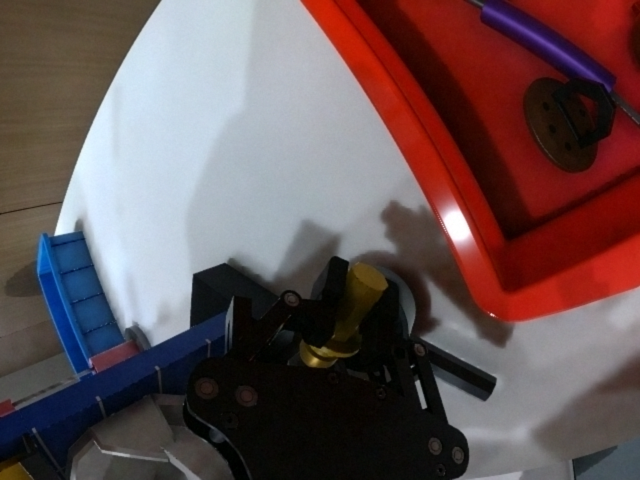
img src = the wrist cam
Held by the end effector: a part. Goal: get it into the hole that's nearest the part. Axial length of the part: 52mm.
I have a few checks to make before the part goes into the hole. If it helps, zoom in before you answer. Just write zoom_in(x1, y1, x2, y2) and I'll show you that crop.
zoom_in(200, 220, 410, 430)
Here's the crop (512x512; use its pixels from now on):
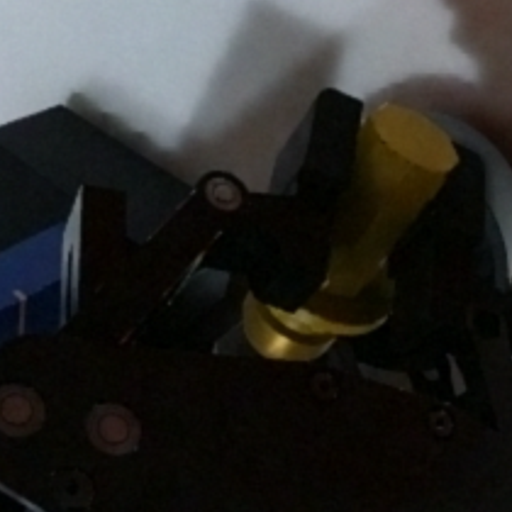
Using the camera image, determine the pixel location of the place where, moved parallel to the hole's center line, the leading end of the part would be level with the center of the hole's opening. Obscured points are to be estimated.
(269, 360)
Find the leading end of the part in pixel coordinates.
(278, 333)
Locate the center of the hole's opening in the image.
(291, 364)
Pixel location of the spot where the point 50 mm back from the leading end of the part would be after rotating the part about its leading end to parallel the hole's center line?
(355, 109)
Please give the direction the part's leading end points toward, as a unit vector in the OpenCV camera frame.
[-0.42, 0.78, 0.46]
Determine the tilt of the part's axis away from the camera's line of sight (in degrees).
45 deg
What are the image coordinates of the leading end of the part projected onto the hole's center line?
(302, 337)
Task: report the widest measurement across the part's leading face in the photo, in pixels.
83 px
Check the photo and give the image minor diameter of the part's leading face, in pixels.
58 px
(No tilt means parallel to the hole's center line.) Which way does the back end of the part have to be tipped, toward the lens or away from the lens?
Away from the lens
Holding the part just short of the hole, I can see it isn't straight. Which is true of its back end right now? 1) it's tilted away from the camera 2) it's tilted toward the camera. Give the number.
2
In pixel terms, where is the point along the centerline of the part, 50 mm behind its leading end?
(409, 145)
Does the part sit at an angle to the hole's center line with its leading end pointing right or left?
Left
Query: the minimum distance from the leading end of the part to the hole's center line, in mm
5 mm
